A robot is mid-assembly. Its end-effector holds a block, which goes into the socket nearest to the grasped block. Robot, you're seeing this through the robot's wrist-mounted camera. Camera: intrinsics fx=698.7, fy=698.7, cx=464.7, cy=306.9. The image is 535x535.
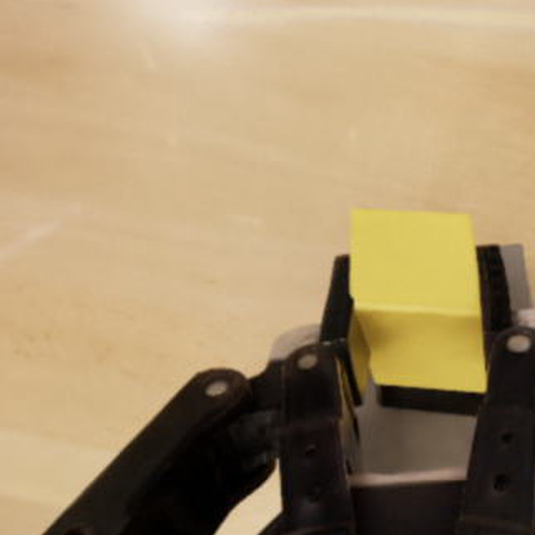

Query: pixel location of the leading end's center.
[427, 341]
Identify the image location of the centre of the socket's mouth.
[431, 356]
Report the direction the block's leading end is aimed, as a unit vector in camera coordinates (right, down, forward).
[0.05, 0.57, 0.82]
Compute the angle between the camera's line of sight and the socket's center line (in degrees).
20.4 degrees
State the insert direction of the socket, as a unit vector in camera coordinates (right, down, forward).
[0.01, 0.41, 0.91]
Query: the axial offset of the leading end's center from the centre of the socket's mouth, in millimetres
4.2 mm
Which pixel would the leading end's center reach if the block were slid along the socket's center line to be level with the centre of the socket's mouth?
[428, 346]
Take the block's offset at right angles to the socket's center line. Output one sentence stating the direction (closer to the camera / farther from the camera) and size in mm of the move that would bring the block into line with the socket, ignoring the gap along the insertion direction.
Move it 3.4 mm closer to the camera.
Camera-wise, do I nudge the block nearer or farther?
nearer
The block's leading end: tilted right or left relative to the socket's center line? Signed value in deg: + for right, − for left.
0.6
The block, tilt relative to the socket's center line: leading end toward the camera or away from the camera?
toward
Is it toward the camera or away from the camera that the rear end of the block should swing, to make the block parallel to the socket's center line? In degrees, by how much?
toward, 10.9 degrees
